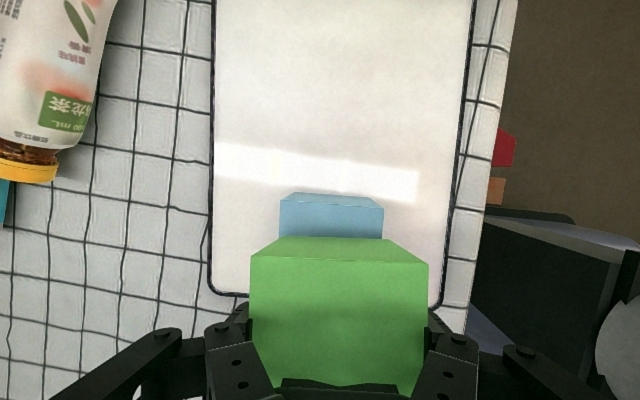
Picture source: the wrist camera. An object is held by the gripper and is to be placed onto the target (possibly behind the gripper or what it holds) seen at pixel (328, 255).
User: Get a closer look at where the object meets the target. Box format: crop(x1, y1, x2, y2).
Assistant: crop(210, 70, 540, 400)
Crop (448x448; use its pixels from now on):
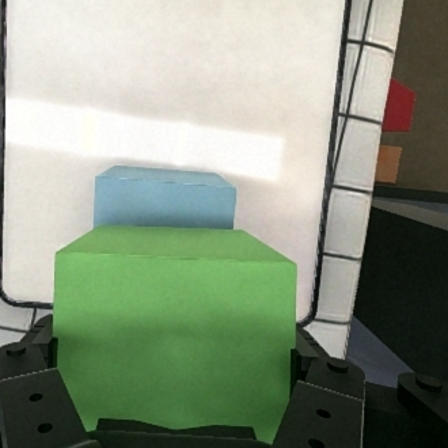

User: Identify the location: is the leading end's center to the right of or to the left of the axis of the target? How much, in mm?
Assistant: 3.6 mm right

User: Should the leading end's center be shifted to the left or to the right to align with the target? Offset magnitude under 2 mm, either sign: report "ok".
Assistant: left

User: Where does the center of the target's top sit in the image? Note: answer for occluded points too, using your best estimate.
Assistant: (160, 251)

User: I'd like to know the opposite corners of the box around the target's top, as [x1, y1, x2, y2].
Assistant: [86, 175, 239, 325]

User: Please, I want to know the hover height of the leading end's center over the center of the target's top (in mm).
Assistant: 5.3

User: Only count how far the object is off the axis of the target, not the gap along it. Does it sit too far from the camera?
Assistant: Yes.

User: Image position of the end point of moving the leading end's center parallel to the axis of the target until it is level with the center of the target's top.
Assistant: (168, 293)

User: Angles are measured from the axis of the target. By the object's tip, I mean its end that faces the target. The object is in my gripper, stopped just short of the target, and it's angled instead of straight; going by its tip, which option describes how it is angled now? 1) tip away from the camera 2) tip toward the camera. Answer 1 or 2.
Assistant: 1

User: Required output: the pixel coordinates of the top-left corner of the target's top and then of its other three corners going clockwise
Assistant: (94, 175), (239, 186), (224, 325), (86, 313)

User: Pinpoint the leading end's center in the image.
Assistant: (169, 298)

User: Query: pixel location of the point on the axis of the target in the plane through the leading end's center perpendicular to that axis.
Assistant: (160, 255)

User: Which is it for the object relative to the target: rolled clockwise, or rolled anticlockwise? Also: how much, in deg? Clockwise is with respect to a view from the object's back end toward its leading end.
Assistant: 3 deg anticlockwise

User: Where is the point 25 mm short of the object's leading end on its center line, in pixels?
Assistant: (169, 317)
